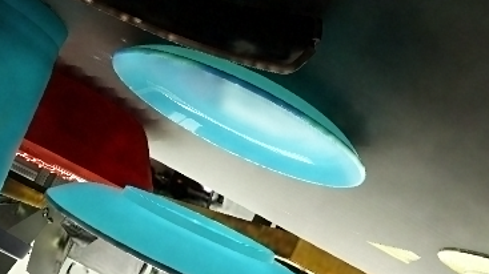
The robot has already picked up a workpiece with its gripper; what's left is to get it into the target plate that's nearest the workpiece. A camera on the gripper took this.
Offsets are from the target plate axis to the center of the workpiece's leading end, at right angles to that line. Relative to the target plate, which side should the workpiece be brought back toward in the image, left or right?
Left
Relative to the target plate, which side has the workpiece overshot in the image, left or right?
Right
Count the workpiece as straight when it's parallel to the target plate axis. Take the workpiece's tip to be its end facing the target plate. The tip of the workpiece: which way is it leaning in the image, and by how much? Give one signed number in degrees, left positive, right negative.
2°
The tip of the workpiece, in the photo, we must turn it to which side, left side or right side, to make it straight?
right
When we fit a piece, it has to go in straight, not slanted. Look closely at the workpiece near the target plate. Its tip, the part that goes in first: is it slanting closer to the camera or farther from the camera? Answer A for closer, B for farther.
A
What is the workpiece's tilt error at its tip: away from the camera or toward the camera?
The tip is off by 6° toward the camera.
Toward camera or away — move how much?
11.9 mm away from the camera.
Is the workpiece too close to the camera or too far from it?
Too close
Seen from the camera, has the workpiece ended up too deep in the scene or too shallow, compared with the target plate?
Too shallow
